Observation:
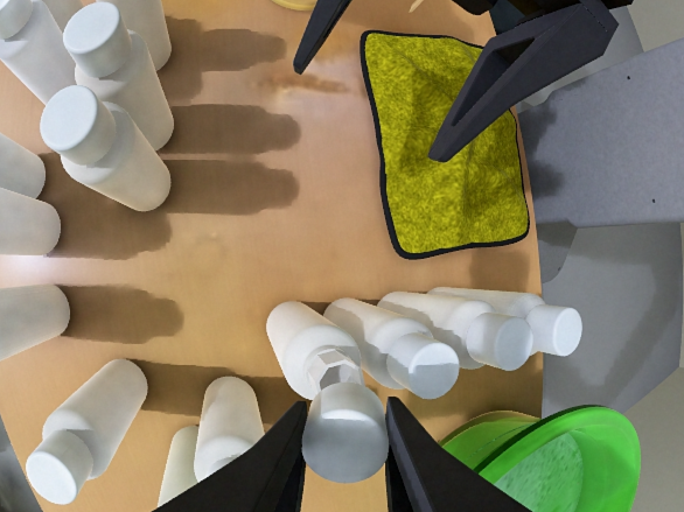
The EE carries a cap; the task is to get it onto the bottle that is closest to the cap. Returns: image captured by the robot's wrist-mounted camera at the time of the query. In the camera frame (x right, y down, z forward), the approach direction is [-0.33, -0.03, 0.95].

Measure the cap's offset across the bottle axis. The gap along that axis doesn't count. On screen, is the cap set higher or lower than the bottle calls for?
lower
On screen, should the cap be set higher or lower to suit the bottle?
higher
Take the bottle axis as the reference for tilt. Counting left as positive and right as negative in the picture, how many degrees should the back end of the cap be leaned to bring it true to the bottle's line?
-18°
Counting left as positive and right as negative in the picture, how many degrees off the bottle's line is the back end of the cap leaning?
18°
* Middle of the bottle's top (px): x=340, y=384
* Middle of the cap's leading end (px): x=346, y=416
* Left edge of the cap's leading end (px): x=309, y=415
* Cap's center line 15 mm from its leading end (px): x=345, y=437
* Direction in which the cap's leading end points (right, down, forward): [-0.01, -0.05, 1.00]
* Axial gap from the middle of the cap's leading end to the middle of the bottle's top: 19 mm
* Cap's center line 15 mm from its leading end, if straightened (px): x=361, y=435
